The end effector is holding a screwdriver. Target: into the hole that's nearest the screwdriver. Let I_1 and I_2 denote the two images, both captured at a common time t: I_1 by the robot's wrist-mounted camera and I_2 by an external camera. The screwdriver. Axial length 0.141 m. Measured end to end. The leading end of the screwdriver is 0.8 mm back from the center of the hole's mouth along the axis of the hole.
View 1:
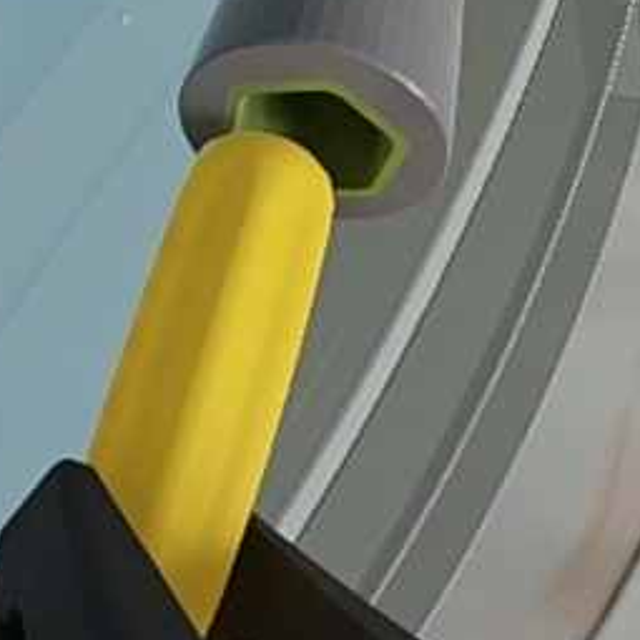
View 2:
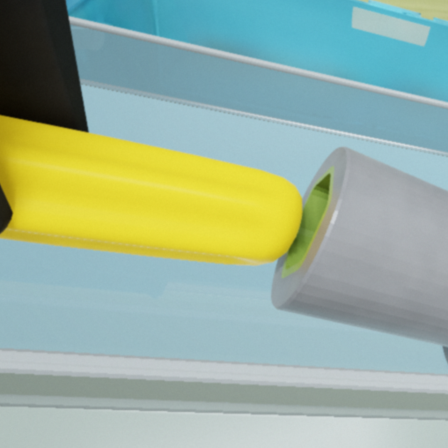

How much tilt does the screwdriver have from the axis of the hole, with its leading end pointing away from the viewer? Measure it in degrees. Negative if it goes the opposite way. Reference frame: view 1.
-8
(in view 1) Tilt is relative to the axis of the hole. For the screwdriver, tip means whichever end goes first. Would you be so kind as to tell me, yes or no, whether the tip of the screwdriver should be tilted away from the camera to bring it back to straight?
Yes
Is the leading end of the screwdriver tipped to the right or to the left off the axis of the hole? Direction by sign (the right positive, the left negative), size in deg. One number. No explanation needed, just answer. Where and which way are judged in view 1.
0
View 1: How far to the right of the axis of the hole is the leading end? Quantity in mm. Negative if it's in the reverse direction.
-4
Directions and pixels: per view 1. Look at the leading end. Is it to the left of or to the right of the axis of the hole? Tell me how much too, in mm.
4 mm left
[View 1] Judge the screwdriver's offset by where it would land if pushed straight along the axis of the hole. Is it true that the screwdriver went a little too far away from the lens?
Yes
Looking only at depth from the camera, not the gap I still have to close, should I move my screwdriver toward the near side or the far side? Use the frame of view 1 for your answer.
Toward the near side.
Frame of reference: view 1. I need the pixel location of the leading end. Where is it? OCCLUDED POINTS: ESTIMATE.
(271, 151)
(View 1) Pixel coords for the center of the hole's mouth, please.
(309, 144)
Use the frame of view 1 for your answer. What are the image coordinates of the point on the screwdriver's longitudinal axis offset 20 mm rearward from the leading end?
(221, 313)
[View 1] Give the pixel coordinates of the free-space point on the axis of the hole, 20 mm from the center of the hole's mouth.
(267, 302)
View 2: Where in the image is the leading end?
(297, 224)
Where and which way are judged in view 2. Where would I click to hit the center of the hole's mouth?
(308, 219)
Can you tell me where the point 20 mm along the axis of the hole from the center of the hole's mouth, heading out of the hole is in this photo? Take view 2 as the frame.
(202, 184)
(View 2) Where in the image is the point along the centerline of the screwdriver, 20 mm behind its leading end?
(187, 206)
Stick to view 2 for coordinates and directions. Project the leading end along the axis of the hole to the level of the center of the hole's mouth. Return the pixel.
(300, 225)
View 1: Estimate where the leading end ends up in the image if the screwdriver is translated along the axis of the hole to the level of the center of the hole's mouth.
(273, 145)
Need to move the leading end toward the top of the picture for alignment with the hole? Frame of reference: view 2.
yes
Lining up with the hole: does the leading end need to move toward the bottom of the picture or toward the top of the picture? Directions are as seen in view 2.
up
